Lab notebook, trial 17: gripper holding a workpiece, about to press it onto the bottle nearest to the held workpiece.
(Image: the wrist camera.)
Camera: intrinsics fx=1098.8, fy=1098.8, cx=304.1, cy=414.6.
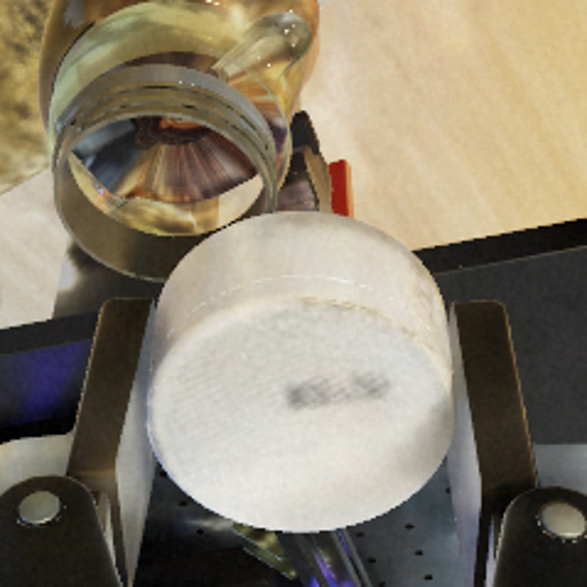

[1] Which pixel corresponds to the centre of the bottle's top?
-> [163, 203]

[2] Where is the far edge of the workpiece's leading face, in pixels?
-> [288, 447]

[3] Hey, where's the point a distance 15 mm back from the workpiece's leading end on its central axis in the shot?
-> [301, 406]

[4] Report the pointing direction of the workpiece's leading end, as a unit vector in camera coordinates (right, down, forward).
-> [-0.01, -0.64, 0.77]

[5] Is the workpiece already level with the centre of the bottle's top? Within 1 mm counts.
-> no

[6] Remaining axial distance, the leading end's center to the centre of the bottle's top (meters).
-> 0.025 m

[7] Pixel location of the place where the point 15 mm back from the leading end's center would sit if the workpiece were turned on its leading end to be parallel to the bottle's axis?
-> [301, 421]

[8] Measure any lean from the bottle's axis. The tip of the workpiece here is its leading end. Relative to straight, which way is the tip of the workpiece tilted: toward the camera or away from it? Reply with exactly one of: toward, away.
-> away

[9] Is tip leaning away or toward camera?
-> away

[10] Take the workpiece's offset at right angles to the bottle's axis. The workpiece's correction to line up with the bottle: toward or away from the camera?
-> Toward
